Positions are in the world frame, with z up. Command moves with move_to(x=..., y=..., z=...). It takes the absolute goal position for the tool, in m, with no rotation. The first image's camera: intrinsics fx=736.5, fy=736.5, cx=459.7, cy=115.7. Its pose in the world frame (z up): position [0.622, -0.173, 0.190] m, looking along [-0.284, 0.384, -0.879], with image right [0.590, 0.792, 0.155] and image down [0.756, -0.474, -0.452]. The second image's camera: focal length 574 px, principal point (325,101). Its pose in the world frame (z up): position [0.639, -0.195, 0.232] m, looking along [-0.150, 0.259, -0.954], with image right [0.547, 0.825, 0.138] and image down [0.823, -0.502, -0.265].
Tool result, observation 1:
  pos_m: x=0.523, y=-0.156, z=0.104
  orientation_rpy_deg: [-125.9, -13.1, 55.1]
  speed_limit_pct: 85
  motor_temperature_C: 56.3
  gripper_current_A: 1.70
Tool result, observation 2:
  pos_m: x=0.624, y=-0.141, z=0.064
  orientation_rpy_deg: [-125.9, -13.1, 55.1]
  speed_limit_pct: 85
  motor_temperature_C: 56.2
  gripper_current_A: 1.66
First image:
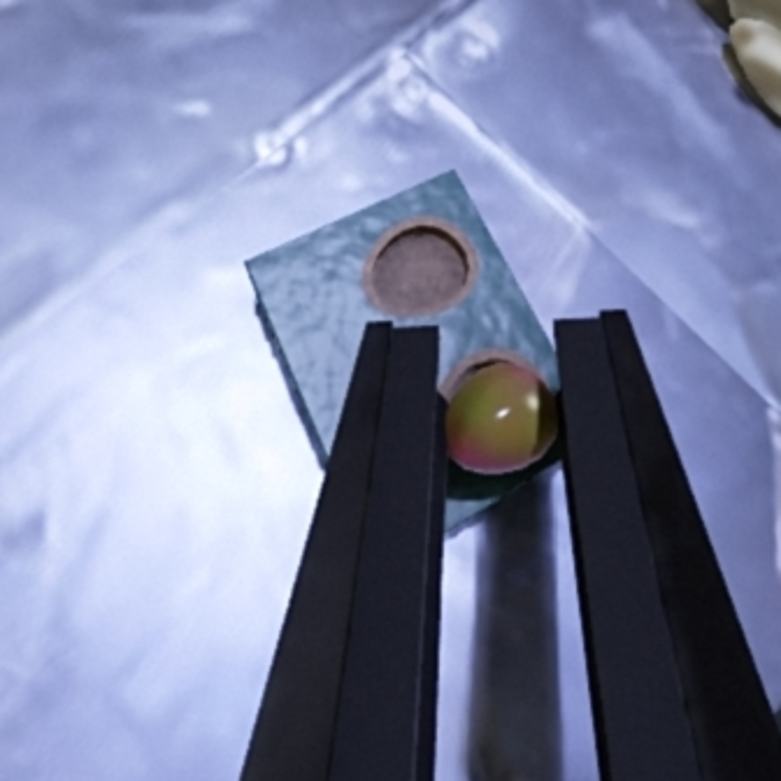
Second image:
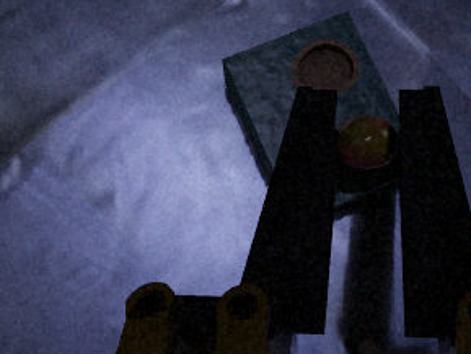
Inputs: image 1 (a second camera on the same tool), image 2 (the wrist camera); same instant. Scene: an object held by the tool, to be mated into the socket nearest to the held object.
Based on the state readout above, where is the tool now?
x=0.624, y=-0.141, z=0.064
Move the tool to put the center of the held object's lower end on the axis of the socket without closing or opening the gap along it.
move_to(x=0.623, y=-0.135, z=0.064)
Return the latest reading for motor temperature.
56.2 C
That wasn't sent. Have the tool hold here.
move_to(x=0.624, y=-0.141, z=0.064)
